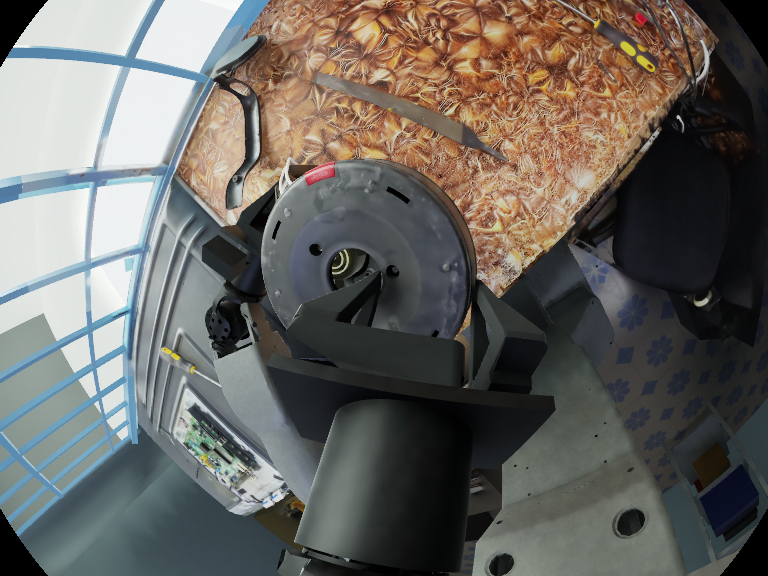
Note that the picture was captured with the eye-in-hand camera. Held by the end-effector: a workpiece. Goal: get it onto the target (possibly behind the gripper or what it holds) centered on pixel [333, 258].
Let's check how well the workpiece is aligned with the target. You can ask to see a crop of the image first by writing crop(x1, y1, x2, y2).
crop(220, 120, 520, 420)
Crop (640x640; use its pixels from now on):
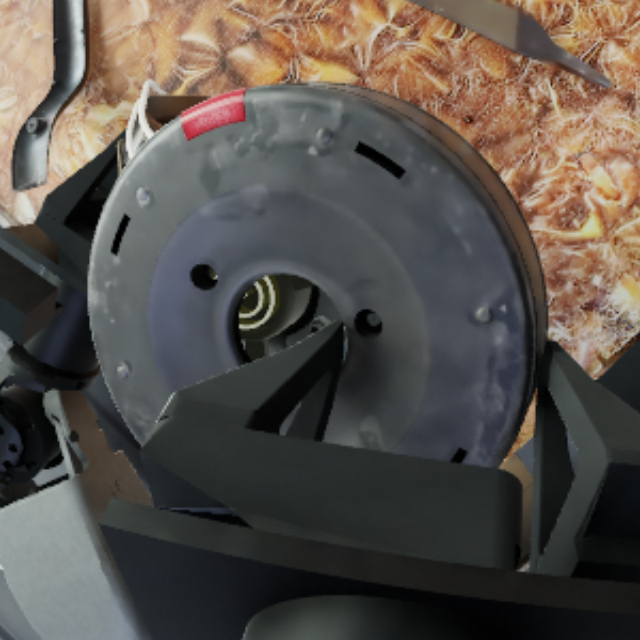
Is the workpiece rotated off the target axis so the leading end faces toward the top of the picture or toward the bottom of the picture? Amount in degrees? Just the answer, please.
2° up
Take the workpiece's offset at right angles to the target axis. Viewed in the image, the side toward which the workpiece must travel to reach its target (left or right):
Left
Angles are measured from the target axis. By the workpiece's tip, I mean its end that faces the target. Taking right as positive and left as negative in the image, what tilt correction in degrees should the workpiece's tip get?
-4°
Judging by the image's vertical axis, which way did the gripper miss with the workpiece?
Down
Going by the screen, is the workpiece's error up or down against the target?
The error is down on the screen.
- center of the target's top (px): [242, 295]
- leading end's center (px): [313, 316]
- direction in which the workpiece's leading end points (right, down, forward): [0.33, -0.34, 0.88]
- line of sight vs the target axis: 28°
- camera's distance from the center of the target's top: 23.8 cm
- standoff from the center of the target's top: 10.2 mm
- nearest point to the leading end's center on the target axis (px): [230, 301]
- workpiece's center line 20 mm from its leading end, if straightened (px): [292, 332]
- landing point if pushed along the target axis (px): [323, 308]
